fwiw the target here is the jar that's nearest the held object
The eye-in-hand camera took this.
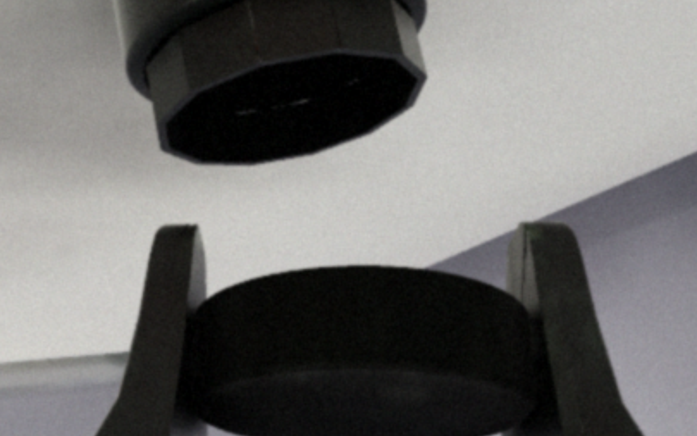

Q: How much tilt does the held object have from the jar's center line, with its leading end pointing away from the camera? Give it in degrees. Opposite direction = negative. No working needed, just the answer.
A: 11
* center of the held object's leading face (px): (356, 326)
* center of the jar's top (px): (289, 114)
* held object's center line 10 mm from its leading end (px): (357, 393)
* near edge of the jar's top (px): (276, 57)
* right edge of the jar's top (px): (426, 82)
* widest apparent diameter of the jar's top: 274 px
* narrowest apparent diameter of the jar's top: 100 px
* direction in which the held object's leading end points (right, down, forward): [0.04, -0.93, 0.35]
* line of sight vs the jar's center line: 69°
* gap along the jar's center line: 33.5 mm
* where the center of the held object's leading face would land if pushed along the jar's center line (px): (310, 110)
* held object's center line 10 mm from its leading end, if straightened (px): (371, 394)
